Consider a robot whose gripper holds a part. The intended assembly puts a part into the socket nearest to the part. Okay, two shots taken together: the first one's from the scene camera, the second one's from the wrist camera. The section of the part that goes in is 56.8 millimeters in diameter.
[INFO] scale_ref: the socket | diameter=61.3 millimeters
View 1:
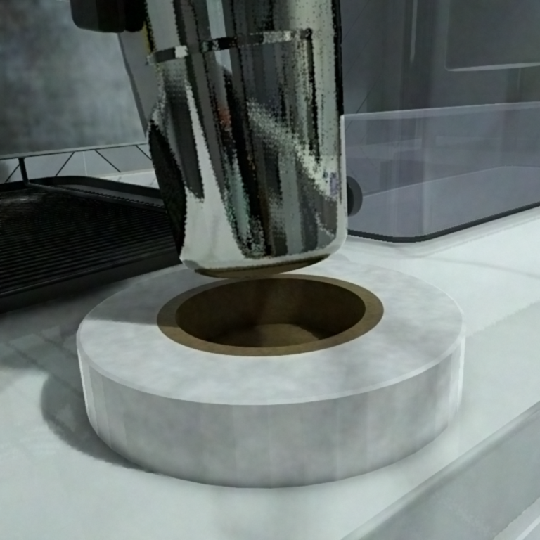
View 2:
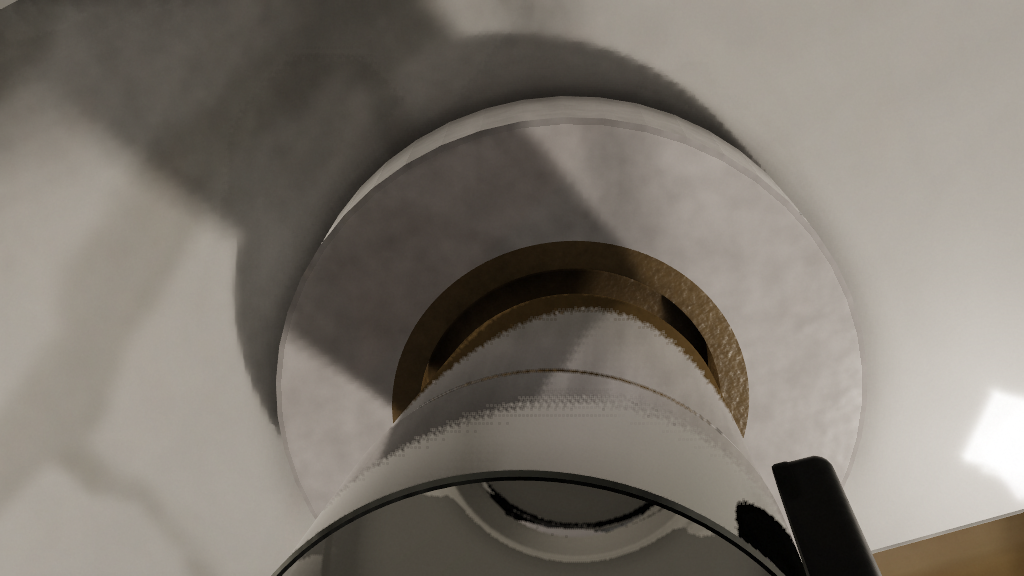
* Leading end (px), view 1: [266, 259]
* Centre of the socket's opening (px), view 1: [270, 307]
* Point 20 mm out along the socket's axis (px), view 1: [267, 247]
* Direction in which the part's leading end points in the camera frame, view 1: [0.14, 0.96, 0.24]
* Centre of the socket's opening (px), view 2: [569, 410]
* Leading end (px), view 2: [576, 423]
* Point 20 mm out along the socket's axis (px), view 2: [572, 458]
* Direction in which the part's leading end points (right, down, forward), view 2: [0.10, -0.27, 0.96]
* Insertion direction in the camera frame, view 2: [0.02, -0.34, 0.94]
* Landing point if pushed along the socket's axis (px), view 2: [574, 389]
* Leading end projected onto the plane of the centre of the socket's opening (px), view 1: [267, 302]
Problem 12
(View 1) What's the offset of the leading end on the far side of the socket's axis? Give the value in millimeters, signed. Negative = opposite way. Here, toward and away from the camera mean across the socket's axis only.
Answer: 5
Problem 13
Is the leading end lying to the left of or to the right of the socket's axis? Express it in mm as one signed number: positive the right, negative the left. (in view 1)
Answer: -1
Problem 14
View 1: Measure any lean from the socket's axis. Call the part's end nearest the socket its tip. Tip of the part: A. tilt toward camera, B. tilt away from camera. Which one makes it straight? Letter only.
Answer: B
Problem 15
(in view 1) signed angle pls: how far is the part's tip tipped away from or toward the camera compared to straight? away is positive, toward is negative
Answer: -3°
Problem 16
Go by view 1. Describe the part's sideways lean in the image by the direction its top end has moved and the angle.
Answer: Left, 6°
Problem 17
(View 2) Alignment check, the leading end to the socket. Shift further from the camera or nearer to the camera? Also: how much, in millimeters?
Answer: Further, 5 mm
